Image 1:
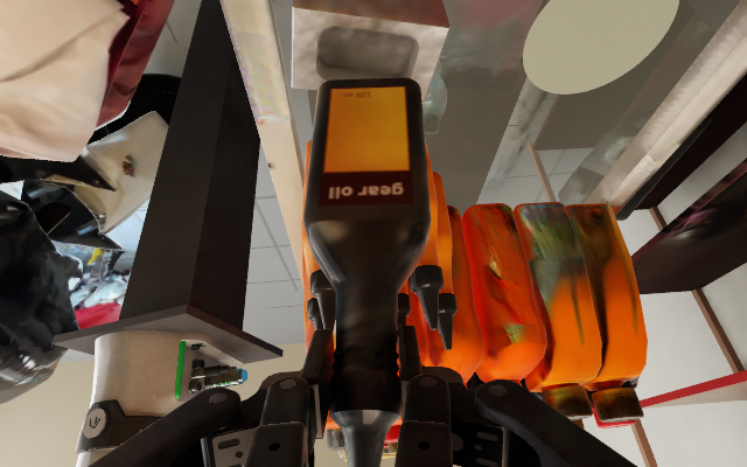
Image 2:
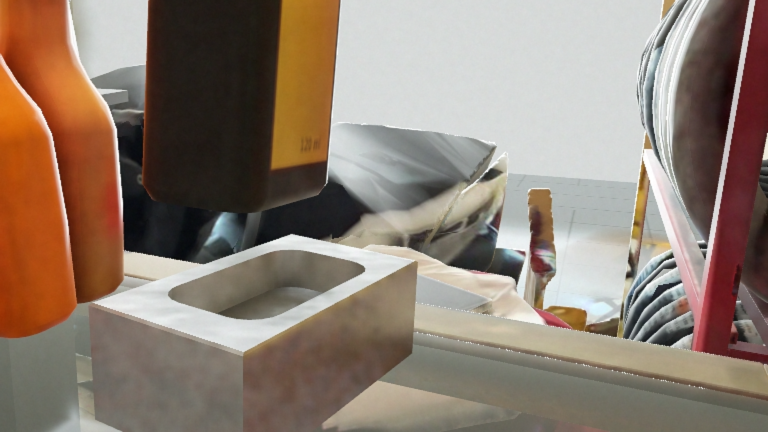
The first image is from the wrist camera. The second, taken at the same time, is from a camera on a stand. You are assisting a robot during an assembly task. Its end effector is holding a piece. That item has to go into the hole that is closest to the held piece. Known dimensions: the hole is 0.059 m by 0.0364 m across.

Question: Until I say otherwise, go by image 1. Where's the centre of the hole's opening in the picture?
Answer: (367, 59)
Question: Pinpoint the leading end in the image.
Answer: (369, 101)
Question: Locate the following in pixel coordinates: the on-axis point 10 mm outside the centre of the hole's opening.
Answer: (368, 70)
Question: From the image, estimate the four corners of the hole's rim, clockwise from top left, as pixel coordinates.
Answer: (319, 23), (423, 36), (407, 89), (315, 79)
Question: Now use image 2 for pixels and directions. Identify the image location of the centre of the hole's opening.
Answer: (273, 279)
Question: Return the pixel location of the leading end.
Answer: (242, 195)
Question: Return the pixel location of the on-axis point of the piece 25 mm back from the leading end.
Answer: (247, 109)
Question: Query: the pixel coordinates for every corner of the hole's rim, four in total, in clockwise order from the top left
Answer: (152, 294), (285, 246), (377, 266), (257, 326)
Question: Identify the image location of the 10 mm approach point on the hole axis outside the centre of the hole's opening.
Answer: (274, 247)
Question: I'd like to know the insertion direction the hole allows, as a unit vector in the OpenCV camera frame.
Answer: [-0.05, 0.97, 0.24]
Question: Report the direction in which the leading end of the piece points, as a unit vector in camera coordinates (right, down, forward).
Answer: [-0.09, 0.98, 0.17]
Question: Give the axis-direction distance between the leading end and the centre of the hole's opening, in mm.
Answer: 24.1
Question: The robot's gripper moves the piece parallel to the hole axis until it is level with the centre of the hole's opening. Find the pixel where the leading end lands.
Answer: (242, 274)
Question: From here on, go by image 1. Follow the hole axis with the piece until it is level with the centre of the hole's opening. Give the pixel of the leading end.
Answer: (367, 74)
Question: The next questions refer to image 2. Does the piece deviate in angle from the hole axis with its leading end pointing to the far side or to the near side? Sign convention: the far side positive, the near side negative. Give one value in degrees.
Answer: -3.5
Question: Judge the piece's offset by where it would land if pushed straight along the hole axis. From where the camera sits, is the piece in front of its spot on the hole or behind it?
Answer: behind
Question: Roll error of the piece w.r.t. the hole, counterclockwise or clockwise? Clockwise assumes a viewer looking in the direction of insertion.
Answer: Counterclockwise
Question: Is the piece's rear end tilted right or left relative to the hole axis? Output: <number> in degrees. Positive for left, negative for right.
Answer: -3.3
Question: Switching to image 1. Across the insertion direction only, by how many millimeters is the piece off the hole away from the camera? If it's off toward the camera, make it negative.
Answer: +10.5 mm
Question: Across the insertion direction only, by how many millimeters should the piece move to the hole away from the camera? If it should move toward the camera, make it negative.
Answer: -10.5 mm
